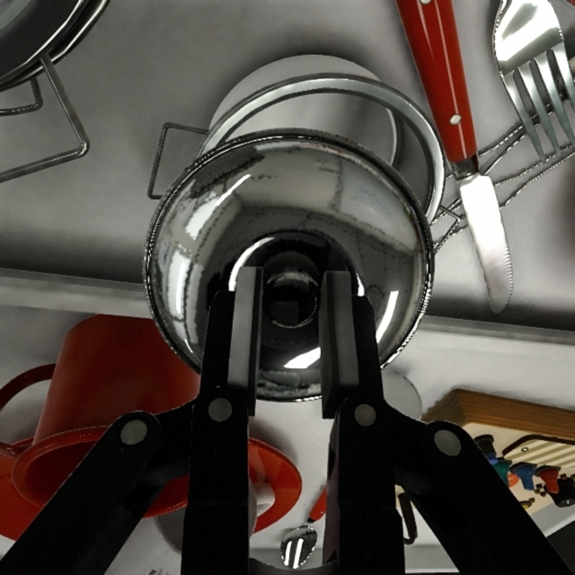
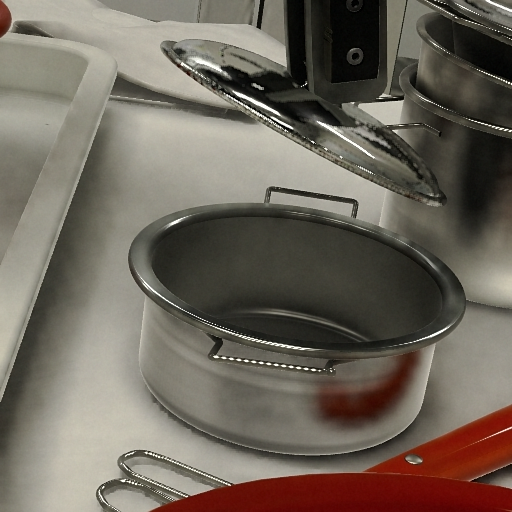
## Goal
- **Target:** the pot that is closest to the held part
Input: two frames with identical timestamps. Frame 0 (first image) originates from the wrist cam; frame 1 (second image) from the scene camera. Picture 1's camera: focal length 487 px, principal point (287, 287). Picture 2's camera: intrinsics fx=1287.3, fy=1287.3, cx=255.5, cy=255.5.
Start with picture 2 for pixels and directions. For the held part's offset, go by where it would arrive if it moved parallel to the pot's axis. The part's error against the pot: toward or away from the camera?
Away
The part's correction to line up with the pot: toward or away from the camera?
Toward
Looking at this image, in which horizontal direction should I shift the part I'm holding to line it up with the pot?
To the right.
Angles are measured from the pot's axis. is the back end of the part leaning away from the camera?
yes
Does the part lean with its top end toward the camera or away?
away
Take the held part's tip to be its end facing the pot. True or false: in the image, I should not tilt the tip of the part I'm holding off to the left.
True
